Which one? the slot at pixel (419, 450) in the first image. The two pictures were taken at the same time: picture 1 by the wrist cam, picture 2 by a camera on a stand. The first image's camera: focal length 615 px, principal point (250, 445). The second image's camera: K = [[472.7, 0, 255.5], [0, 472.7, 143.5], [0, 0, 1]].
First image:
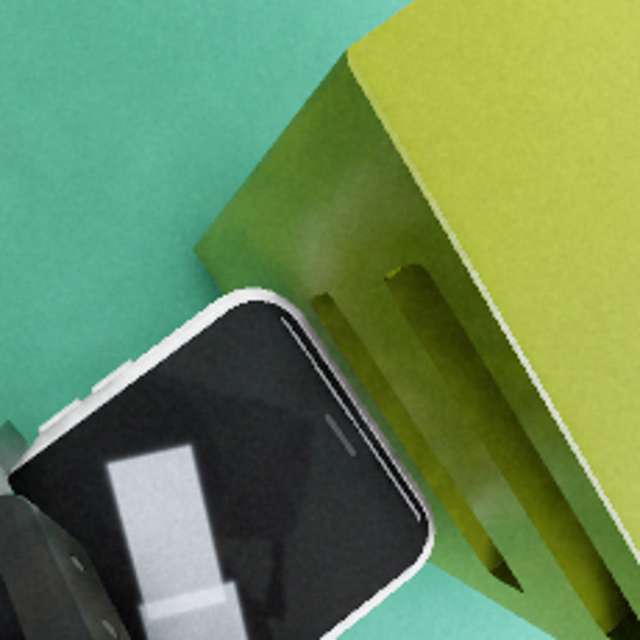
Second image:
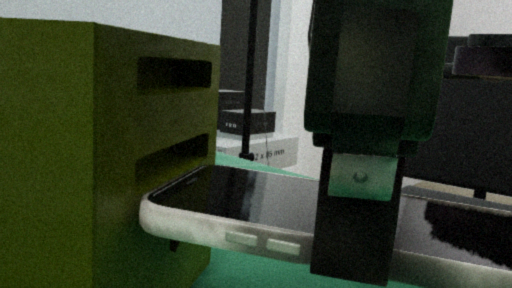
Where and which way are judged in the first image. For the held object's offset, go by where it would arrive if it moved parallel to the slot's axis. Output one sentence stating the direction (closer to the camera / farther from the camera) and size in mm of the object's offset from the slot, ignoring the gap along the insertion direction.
The object is 5.4 mm farther from the camera.
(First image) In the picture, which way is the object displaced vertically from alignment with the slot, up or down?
Up
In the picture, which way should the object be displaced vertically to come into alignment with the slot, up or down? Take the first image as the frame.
Down
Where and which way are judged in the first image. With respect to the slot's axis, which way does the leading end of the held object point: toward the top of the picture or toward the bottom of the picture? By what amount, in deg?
1° down
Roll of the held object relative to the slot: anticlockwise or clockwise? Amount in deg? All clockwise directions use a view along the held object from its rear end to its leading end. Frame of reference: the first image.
0°
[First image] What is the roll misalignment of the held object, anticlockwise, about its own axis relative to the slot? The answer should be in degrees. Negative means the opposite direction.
0
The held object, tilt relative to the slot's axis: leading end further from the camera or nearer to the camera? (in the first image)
nearer
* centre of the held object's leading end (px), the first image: (362, 409)
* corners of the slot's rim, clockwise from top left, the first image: (304, 298), (328, 291), (528, 596), (489, 575)
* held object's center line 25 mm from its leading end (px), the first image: (271, 478)
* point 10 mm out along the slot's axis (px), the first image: (382, 480)
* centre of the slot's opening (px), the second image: (178, 159)
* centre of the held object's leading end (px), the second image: (171, 190)
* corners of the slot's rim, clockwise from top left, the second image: (135, 159), (208, 131), (207, 158), (134, 199)
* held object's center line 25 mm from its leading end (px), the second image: (232, 201)
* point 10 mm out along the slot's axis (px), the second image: (201, 161)
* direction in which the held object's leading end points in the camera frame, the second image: [-0.97, -0.15, 0.20]
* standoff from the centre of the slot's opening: 2.0 mm
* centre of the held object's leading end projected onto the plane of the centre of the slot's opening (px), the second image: (166, 189)
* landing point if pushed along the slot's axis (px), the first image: (369, 403)
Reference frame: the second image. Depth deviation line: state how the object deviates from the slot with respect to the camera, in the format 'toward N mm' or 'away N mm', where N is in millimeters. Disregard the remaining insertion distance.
toward 8.5 mm
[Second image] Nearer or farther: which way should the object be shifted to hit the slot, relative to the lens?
Farther
